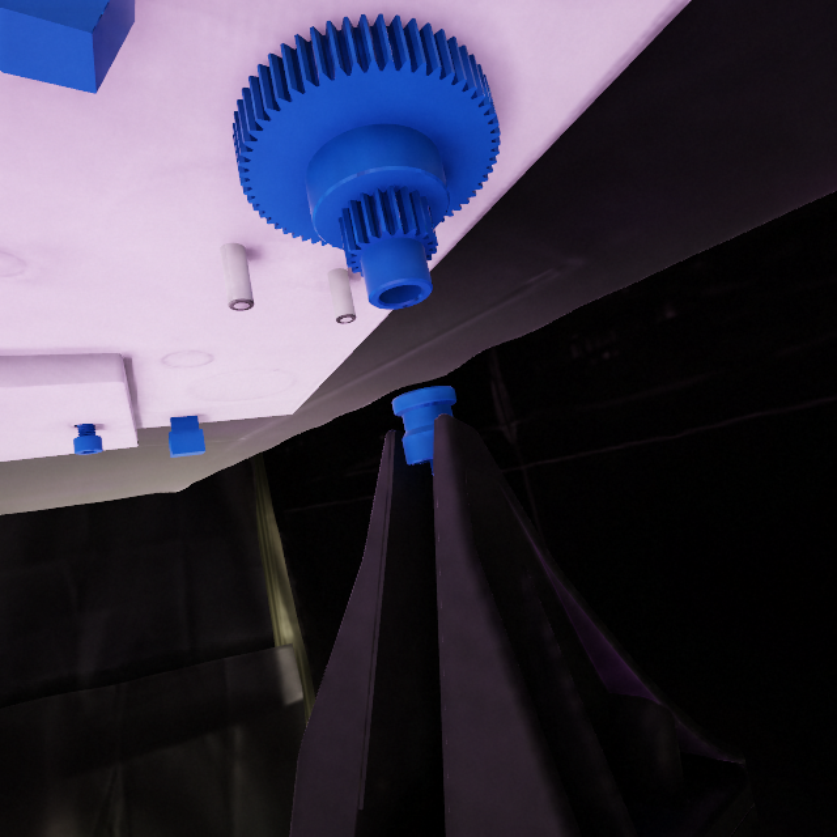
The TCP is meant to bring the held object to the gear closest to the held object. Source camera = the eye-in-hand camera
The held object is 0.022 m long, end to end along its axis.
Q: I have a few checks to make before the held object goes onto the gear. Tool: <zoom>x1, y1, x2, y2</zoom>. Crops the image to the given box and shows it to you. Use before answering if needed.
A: <zoom>160, 220, 450, 510</zoom>
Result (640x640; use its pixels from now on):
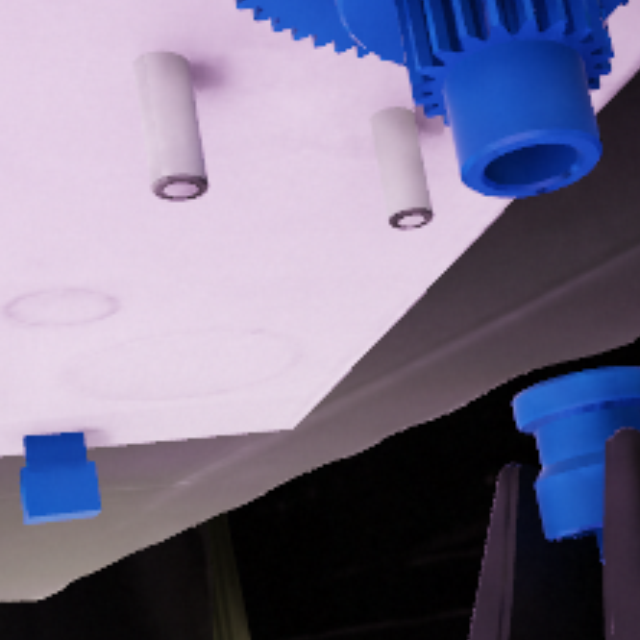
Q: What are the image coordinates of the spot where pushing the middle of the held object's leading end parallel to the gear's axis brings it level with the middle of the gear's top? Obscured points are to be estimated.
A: x=536, y=174
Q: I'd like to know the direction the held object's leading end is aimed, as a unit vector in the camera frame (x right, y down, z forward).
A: [-0.21, -0.97, 0.14]
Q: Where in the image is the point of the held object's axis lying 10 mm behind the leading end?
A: x=600, y=479
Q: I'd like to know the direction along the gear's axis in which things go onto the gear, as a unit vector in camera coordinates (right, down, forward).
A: [-0.20, -0.97, 0.16]
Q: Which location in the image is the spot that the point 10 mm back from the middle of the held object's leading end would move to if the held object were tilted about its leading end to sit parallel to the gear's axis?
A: x=600, y=479
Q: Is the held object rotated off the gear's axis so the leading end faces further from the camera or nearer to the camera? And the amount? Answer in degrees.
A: nearer, 1.0 deg
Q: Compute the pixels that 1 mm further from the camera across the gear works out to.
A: 3.9
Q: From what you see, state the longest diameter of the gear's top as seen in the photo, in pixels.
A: 146 px
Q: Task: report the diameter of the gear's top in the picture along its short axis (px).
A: 61 px
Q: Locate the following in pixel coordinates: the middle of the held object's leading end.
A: x=580, y=385
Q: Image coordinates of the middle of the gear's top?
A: x=532, y=168
